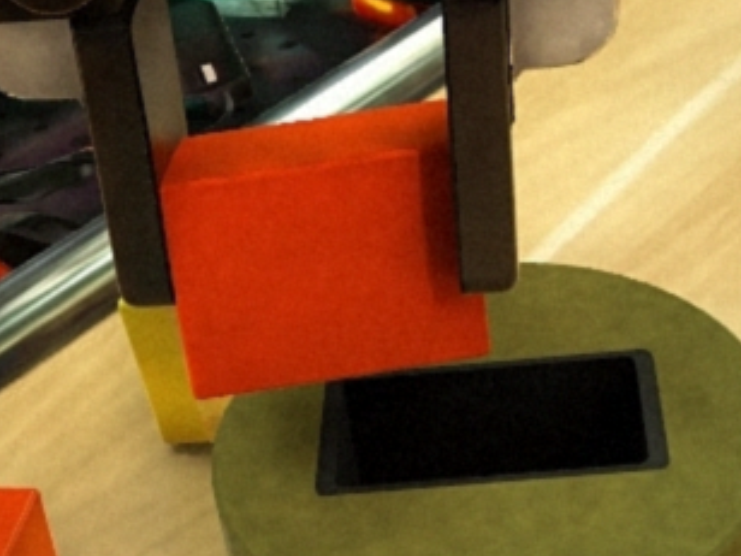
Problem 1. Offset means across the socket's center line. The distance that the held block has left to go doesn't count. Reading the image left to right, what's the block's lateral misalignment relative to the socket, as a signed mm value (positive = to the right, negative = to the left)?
-17.3 mm
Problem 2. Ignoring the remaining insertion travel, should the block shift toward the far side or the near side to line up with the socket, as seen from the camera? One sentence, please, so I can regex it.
It should shift toward the near side.
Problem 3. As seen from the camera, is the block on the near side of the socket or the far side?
far
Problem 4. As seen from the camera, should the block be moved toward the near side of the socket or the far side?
near
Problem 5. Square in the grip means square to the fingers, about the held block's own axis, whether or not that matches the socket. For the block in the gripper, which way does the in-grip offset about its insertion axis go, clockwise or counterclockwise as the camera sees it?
counterclockwise
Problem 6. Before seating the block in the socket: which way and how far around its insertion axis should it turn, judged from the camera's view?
clockwise 7.9°
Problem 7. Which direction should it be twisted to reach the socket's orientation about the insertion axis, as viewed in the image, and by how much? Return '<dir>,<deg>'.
clockwise,7.9
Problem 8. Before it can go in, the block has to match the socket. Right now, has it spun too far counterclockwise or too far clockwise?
counterclockwise
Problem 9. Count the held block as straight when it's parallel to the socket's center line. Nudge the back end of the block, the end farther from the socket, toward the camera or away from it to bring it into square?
Toward the camera
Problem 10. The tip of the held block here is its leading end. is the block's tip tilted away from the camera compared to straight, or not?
no
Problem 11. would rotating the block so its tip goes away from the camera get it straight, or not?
yes
